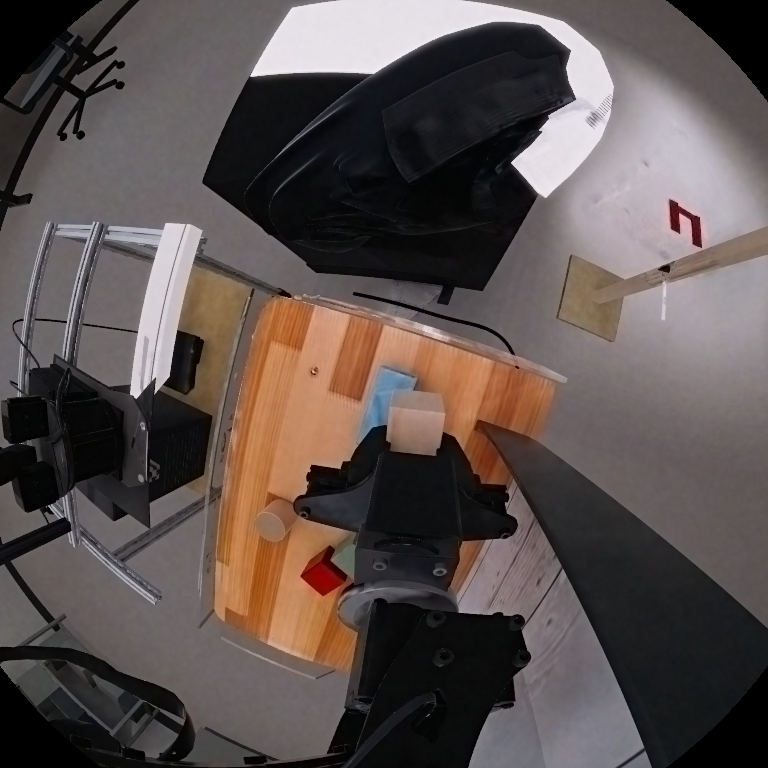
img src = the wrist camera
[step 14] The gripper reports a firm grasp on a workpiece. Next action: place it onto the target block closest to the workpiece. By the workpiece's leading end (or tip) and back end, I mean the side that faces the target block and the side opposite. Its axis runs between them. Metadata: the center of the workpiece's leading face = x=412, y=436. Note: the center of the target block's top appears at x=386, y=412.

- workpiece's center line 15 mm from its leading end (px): x=411, y=448
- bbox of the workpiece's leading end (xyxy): [384, 387, 442, 478]
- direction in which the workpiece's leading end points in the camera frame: [0.11, -0.33, 0.94]

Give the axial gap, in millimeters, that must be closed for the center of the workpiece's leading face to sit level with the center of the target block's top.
Can't tell exactly from nearly end-on: roughly 17 to 41 mm. A side view would settle it.
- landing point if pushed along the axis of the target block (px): x=413, y=427

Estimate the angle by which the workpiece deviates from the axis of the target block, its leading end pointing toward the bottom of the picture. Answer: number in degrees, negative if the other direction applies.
-15

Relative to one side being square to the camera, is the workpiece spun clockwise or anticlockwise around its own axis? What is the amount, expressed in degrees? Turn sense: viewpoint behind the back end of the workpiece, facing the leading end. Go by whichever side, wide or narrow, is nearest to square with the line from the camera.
4 degrees clockwise

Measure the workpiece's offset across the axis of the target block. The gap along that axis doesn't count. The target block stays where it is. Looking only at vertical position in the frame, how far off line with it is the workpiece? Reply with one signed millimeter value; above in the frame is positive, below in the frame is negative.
-10.4 mm

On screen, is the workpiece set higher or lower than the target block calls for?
lower

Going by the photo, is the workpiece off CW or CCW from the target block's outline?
It's off 11° CCW.

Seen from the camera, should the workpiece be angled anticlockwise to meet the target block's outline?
No
